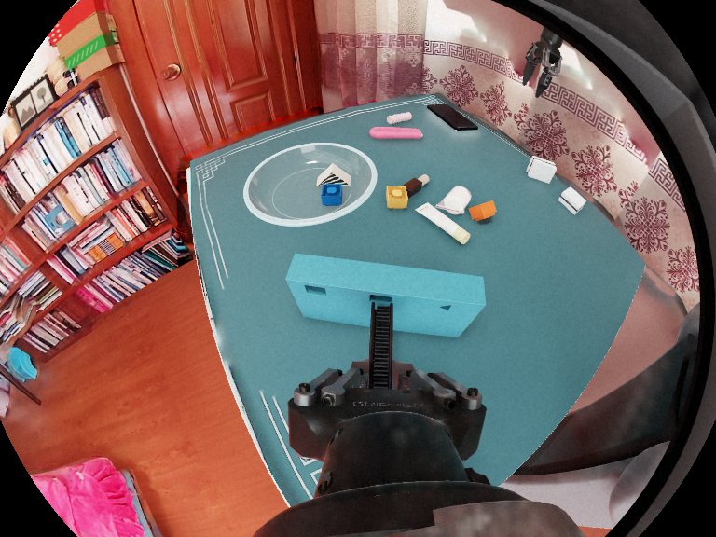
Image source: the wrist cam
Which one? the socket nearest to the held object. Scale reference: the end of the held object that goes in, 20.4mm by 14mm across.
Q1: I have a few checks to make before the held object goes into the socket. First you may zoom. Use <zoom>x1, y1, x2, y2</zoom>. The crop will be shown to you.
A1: <zoom>340, 260, 450, 370</zoom>
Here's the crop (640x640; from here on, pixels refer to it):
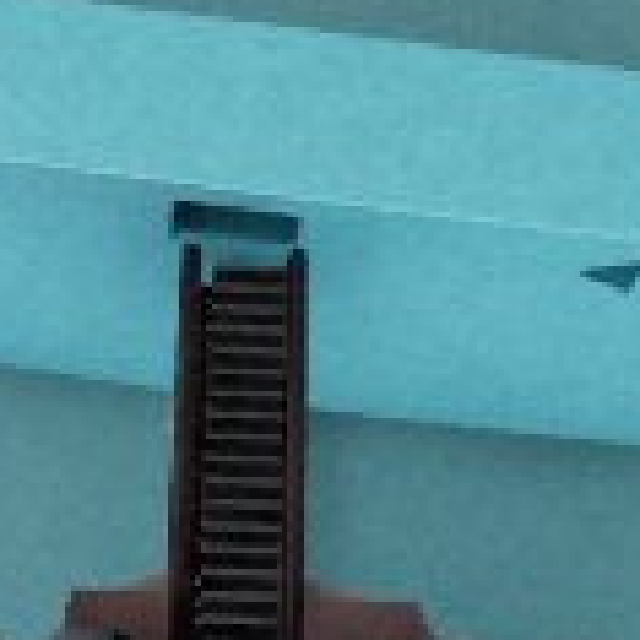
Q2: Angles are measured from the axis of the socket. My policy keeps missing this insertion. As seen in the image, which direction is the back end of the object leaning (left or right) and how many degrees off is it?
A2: Right, 6 degrees
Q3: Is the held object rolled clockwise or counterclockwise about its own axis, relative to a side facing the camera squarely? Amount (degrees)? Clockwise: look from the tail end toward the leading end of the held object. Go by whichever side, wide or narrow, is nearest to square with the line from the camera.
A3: clockwise, 4 degrees
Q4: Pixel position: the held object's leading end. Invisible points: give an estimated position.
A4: (242, 262)
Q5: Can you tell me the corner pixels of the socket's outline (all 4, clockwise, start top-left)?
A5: (171, 198), (303, 216), (295, 257), (170, 240)
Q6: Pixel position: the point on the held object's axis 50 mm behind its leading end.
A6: (233, 556)
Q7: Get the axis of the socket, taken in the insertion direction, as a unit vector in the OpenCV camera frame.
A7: [0.17, -0.82, 0.55]
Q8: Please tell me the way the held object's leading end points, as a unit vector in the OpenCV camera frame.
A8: [0.07, -0.83, 0.56]
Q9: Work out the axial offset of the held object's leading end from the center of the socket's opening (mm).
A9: 4.0 mm
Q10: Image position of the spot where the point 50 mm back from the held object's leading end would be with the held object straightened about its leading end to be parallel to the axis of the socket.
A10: (200, 554)
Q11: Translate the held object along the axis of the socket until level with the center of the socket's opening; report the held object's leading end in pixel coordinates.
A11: (245, 241)
